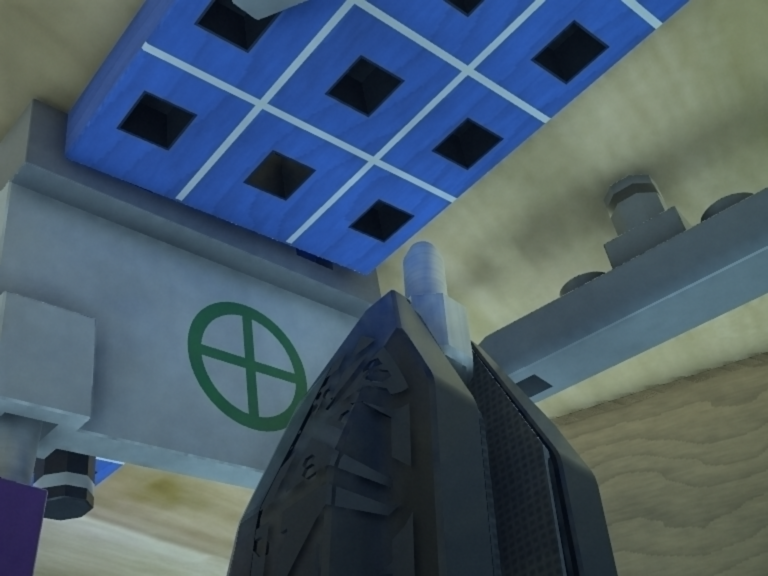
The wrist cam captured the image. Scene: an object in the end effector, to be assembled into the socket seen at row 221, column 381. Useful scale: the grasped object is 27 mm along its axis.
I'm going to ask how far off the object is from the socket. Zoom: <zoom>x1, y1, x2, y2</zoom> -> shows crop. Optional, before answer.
<zoom>270, 50, 650, 430</zoom>
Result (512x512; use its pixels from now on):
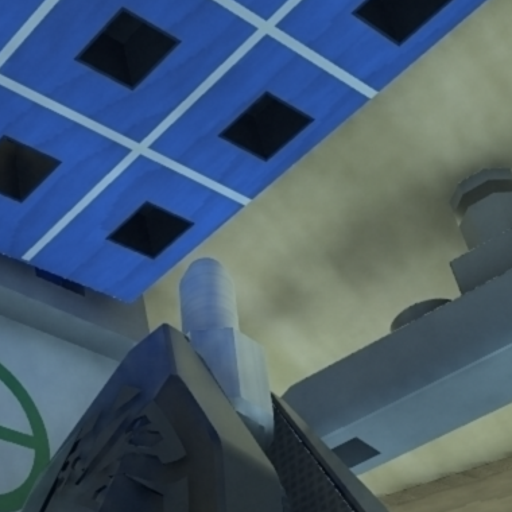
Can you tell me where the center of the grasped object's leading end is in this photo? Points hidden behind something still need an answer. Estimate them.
(205, 269)
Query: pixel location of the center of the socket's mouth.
(150, 231)
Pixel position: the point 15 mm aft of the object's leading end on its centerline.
(213, 359)
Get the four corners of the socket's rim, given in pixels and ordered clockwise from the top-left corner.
(108, 238), (146, 203), (191, 224), (153, 257)
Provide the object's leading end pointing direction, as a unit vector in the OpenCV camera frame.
[-0.03, -0.68, 0.73]
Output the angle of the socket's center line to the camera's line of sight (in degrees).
50°
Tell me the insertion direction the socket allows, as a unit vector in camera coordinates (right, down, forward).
[-0.15, -0.80, 0.58]
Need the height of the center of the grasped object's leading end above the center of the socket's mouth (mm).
15 mm
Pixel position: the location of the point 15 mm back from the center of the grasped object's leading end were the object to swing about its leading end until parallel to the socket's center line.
(228, 374)
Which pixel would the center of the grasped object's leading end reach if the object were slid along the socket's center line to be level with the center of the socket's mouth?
(184, 180)
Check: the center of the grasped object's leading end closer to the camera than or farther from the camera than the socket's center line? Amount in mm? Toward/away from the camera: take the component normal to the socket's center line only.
Closer, 8 mm
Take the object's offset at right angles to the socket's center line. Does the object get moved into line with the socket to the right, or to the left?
left
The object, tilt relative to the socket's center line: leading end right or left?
Right
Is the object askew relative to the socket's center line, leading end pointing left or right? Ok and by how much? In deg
Right, 5°
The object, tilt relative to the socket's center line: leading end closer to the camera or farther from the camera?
Farther
